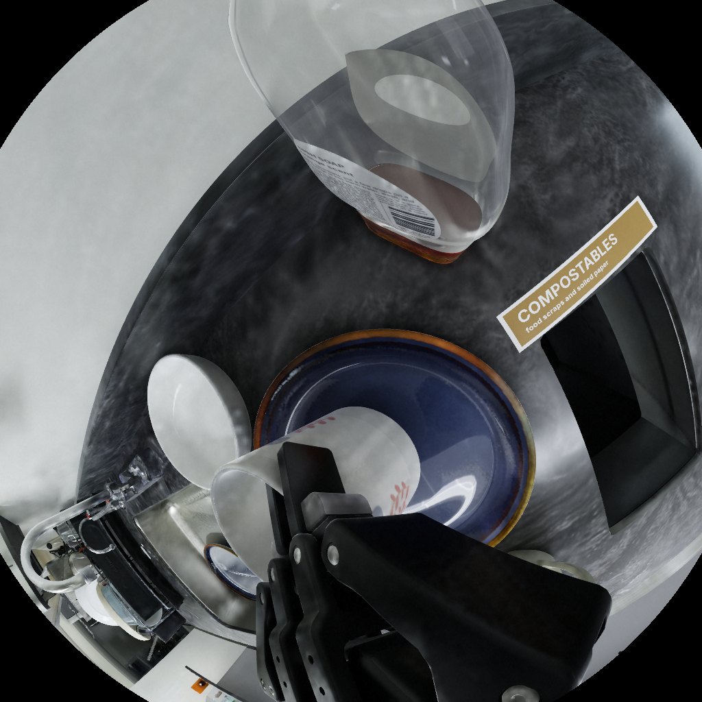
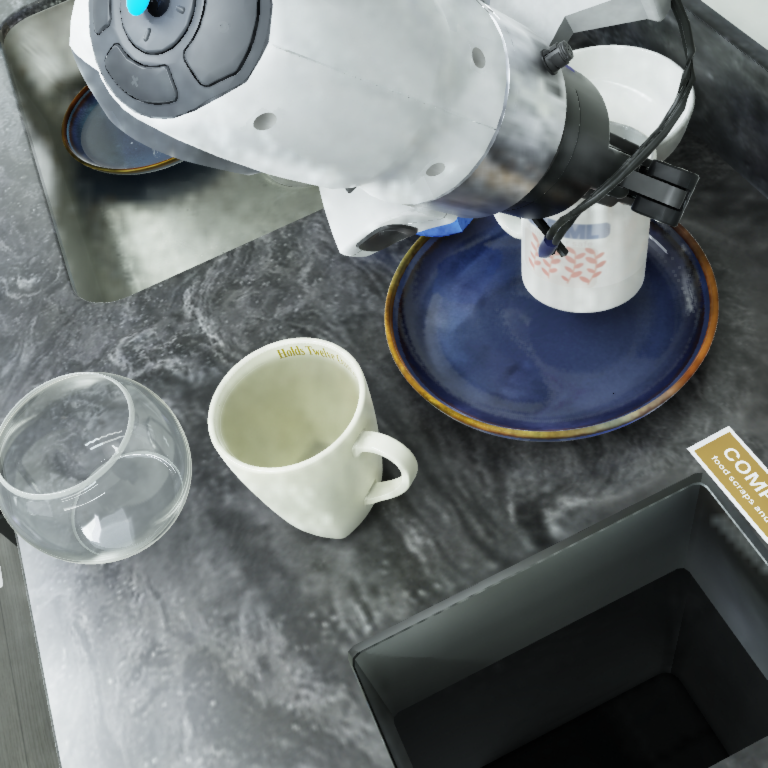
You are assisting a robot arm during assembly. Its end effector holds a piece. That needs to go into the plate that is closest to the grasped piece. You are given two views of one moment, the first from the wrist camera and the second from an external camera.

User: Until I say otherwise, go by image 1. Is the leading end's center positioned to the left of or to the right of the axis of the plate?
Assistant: Left
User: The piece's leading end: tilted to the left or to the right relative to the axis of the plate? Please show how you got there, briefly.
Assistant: Leading end at (363, 462)
50 mm back along its center line: (322, 498)
If it were straight, that would be at (337, 505)
The difference has a component of 16.6 px to the left
At about 1.83 px/mm, that's 16.6 / 1.83 = 9.1 mm
Its rear end leans asin(9.1 / 50) = 10° that way, so its leading end points to the right
Final answer: Right
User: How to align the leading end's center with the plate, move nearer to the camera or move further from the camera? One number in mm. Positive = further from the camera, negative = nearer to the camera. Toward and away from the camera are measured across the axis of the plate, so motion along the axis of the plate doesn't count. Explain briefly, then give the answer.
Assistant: Image 1: leading end at (363, 462), plate at (382, 482)
Image 2: leading end at (582, 275), plate at (545, 298)
Let g be the gap along the axis, d the offset away from image 1's camera, and s the offset to the right in image 1
s ≈ -19.0 mm
In image 1 it looks -9.0 mm out along the axis: 0.59 g + 0.8 d + 0.06 s = -9.0
In image 2 it looks 25.5 mm across the axis (right is positive): -0.88 d - 0.48 s = 25.5
Solving: g = 11.9 mm, d = -18.6 mm
Final answer: 18.6
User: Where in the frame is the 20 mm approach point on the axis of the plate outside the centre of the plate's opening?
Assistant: (376, 498)
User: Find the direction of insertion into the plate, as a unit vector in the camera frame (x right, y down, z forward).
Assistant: [0.31, -0.13, 0.94]
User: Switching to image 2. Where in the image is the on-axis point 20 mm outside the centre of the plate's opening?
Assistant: (544, 279)
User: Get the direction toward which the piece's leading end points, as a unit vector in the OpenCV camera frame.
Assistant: [0.12, 0.70, 0.70]
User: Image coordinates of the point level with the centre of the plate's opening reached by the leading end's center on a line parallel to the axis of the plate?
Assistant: (582, 286)
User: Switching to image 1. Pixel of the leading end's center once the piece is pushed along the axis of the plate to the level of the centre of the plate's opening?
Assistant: (368, 454)
